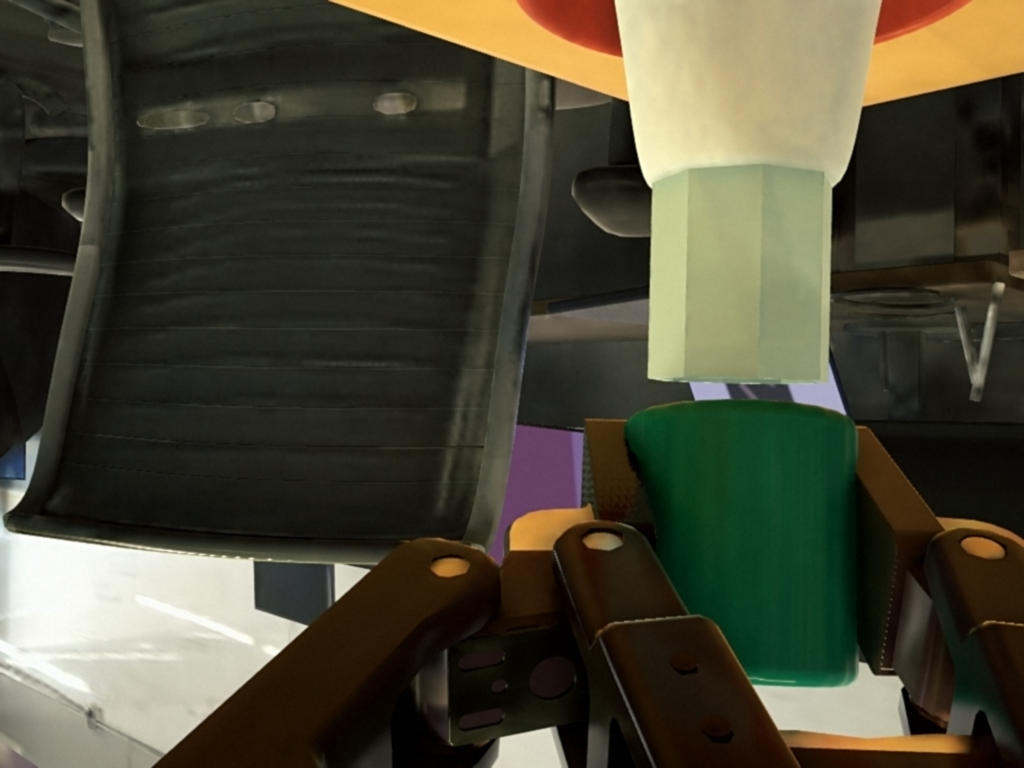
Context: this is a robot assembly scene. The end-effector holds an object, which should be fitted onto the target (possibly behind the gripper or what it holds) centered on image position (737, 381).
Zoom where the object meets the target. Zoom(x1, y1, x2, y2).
zoom(470, 260, 940, 730)
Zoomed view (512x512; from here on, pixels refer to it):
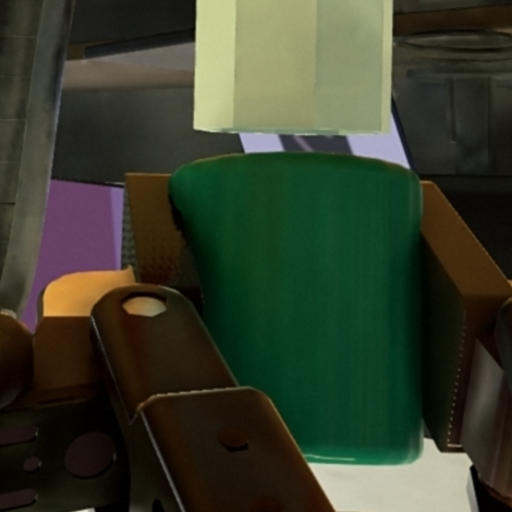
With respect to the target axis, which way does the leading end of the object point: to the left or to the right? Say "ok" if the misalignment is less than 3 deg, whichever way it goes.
ok
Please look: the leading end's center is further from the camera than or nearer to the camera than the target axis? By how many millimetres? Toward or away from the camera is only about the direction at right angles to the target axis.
Hard to tell from this view: probably between 18 mm nearer and 2 mm further. I'd look again from closer, or from another side.
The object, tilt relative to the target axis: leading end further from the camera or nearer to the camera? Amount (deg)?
11 deg further
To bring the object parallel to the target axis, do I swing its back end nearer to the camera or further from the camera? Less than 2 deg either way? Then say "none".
Further
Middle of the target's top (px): (291, 132)
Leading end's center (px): (292, 174)
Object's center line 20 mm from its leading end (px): (291, 318)
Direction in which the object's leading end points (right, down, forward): [0.05, -0.97, 0.22]
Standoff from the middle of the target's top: 6 mm
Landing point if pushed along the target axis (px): (292, 129)
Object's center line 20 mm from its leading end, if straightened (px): (289, 317)
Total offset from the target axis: 11 mm
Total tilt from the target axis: 11 deg
